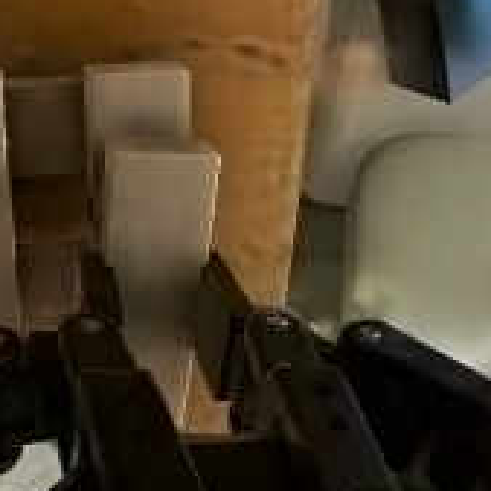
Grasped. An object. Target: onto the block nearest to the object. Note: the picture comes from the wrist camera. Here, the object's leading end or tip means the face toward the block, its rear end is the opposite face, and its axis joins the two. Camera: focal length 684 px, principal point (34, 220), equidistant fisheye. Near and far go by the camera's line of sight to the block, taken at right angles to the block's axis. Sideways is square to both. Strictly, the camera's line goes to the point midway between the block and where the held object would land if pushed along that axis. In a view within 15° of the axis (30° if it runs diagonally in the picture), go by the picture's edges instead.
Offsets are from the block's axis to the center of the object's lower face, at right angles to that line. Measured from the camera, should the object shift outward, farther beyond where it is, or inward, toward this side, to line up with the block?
Inward
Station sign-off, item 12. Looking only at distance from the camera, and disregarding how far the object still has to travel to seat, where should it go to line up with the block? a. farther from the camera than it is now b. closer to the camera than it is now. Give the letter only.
b
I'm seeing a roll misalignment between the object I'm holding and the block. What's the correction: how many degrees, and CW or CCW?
5° CCW
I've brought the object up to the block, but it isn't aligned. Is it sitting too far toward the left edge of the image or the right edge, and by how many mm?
The left edge, 6.0 mm
